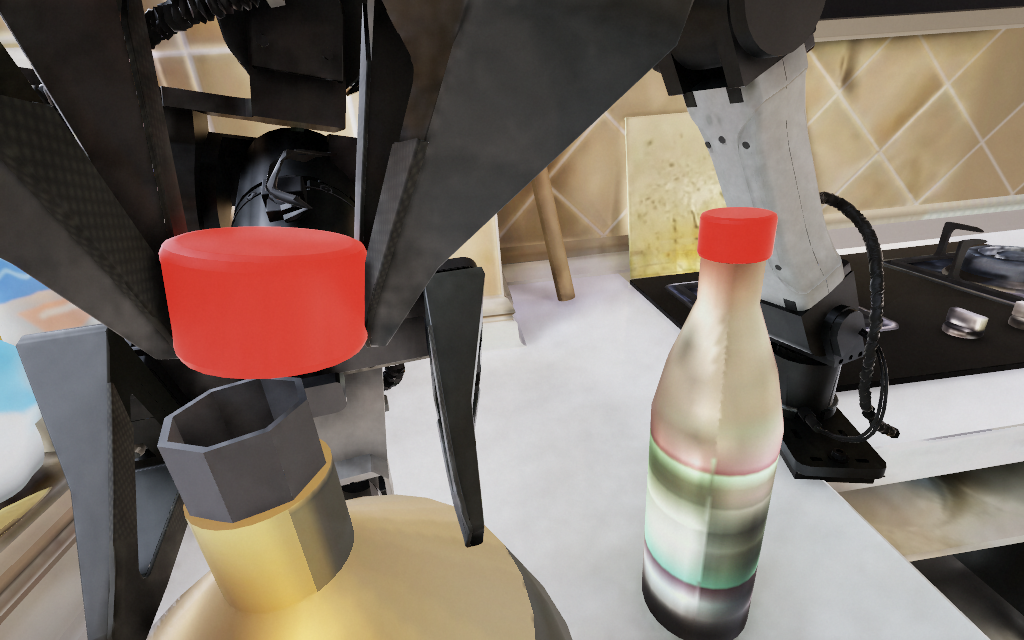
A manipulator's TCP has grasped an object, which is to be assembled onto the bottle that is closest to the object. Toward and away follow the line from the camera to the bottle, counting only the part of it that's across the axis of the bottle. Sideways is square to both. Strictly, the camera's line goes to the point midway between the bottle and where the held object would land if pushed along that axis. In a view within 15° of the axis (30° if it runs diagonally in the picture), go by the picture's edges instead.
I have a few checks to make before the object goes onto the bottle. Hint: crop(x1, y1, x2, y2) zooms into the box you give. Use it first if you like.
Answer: crop(0, 140, 500, 640)
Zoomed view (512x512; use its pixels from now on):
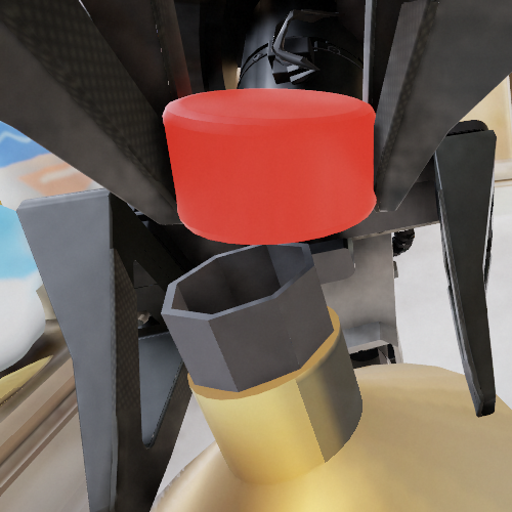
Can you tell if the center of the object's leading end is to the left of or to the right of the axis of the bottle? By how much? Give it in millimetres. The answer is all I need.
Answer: right, 10 mm
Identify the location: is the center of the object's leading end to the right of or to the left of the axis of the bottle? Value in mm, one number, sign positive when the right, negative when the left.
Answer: +10
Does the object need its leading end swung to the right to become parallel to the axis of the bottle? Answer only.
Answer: yes
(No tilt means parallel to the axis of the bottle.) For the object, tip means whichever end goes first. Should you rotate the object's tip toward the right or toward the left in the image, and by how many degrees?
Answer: Toward the right, 10°
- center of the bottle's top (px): (242, 274)
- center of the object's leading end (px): (286, 209)
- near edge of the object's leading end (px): (303, 245)
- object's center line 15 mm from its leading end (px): (280, 130)
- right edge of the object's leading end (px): (372, 198)
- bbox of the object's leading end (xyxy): [181, 181, 375, 249]
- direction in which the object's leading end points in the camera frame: [-0.09, 0.94, 0.32]
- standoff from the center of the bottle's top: 12 mm
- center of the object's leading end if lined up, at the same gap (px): (222, 219)
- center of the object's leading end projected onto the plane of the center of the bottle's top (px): (302, 264)
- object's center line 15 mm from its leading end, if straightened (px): (262, 131)
